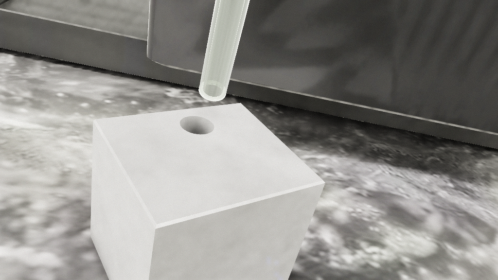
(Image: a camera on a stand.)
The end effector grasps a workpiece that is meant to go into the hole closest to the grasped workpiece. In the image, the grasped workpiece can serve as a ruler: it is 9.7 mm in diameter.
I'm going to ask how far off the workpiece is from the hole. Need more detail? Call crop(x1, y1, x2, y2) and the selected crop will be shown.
crop(140, 0, 340, 200)
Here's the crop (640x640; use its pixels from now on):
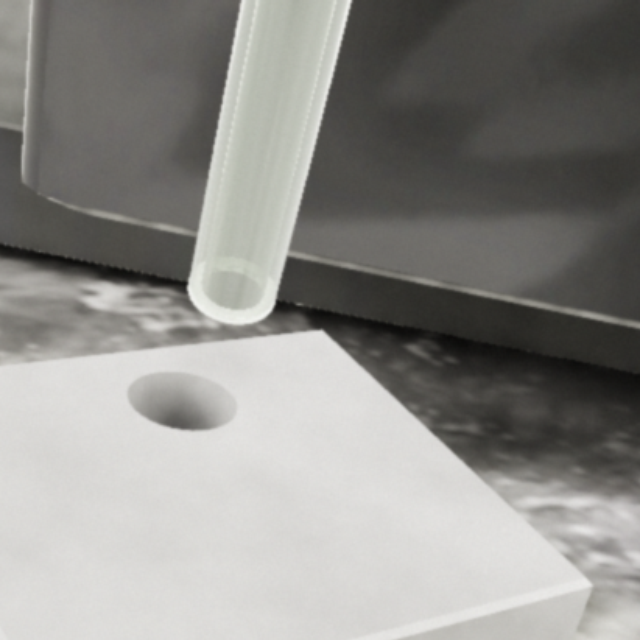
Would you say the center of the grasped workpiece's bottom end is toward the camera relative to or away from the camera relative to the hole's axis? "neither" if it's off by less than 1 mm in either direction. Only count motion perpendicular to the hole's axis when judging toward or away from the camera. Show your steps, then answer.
Bottom at (231, 292), hole at (182, 400)
Gap along the axis ≈ 10.6 mm
Pushed straight in, it lands at (216, 374)
Its miss has a component of 31.1 px away from the camera
Scale that way ≈ 4.46 px/mm
Offset = 31.1 / 4.46 = 7.0 mm
=> away
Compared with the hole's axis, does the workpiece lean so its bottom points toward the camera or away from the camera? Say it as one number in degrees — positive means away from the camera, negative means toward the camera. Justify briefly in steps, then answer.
If it were straight, the workpiece would be seen about 64° from end-on
It's seen about 47° from end-on
Its top leans 64 - 47 = 17° toward the camera, so its bottom points away from the camera
=> 17
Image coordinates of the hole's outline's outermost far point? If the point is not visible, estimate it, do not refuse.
(188, 373)
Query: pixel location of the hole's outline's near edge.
(177, 429)
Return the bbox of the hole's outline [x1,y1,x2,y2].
[127, 371, 237, 430]
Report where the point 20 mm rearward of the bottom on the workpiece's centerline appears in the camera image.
(263, 149)
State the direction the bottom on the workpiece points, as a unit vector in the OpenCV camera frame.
[-0.22, 0.63, 0.74]
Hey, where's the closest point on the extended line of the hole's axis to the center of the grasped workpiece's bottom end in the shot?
(197, 315)
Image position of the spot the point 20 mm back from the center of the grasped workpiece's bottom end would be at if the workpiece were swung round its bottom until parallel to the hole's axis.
(263, 121)
